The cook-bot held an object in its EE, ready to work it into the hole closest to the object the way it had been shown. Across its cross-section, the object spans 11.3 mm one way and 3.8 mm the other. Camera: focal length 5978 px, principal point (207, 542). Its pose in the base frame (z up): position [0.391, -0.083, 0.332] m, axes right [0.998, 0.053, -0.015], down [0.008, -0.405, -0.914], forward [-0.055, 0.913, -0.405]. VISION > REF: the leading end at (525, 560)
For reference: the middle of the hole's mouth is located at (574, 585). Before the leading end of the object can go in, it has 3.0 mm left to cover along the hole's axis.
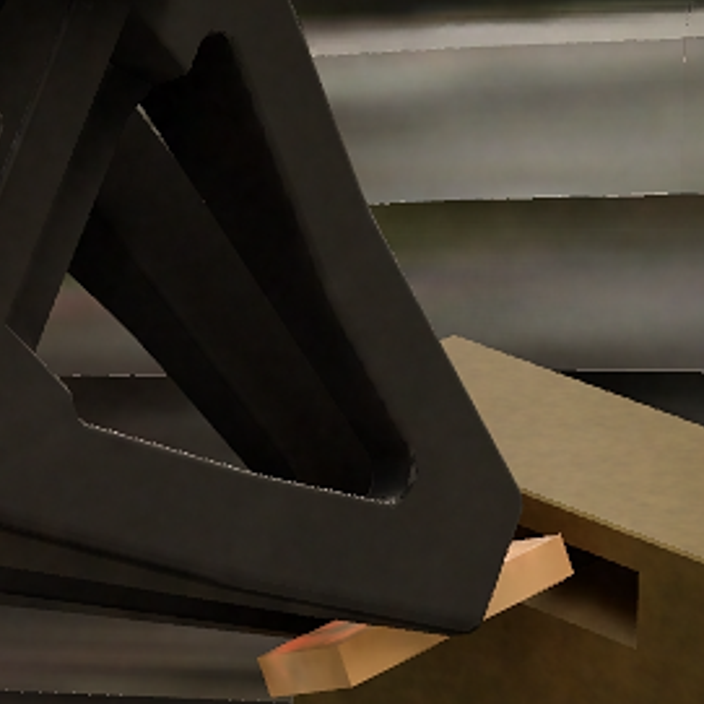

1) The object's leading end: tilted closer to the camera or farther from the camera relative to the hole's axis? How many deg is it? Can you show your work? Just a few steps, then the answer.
Leading end at (525, 560)
20 mm back along its center line: (370, 638)
If it were straight, that would be at (372, 627)
The difference has a component of 6.5 px farther from the camera
At about 7.4 px/mm, that's 6.5 / 7.4 = 0.9 mm
Its tail end leans asin(0.9 / 20) = 3° that way, so its leading end points closer to the camera
Answer: 3° closer

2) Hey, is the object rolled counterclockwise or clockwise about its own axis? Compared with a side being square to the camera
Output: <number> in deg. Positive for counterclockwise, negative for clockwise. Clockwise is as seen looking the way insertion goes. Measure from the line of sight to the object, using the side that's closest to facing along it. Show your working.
Across its leading end, its midline runs from (519, 540) to (532, 579)
Square to the camera, that would run from (516, 541) to (535, 579)
So it's rolled about 12° clockwise
Answer: -12

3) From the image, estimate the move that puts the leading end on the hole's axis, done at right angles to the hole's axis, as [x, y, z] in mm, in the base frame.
[2.4, -2.2, -2.4]

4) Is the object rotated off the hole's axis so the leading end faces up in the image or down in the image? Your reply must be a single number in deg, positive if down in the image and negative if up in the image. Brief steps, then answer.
Leading end at (525, 560)
20 mm back along its center line: (370, 638)
If it were straight, that would be at (372, 627)
The difference has a component of 9.4 px down in the image
At about 11.32 px/mm, that's 9.4 / 11.32 = 0.8 mm
Its tail end leans asin(0.8 / 20) = 2° that way, so its leading end points up in the image
Answer: -2

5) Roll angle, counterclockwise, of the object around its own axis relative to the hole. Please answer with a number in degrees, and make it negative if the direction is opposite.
24

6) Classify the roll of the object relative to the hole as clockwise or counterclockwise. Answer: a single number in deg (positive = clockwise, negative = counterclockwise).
-24

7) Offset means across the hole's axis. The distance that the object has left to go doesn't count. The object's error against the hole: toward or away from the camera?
Away

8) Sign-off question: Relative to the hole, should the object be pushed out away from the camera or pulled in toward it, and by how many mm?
In toward the camera, 1.4 mm

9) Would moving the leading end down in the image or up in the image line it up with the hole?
down
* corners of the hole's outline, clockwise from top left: (513, 522), (638, 571), (636, 649), (512, 599)
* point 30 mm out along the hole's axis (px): (344, 688)
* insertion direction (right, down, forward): [0.71, -0.29, 0.64]
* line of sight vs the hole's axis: 47°
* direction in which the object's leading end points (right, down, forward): [0.72, -0.34, 0.61]
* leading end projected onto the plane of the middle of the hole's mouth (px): (548, 550)
